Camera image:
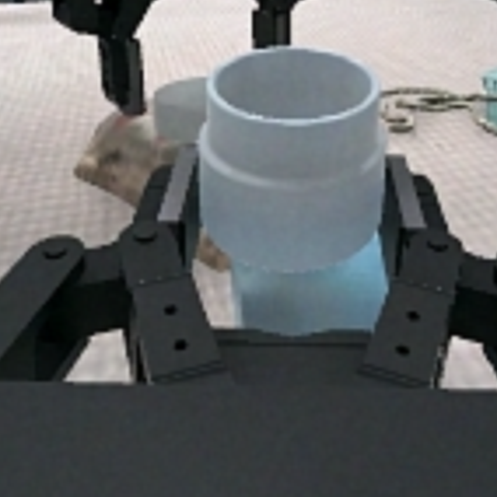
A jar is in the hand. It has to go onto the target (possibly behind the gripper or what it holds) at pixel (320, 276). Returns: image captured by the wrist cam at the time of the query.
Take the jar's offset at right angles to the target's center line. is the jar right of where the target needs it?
no
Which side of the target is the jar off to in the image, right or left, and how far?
Left, 8.2 mm
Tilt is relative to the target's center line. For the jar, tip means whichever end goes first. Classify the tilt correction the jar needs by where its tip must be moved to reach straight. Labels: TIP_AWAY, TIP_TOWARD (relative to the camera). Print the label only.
TIP_TOWARD
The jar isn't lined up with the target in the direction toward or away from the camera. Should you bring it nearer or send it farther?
Farther
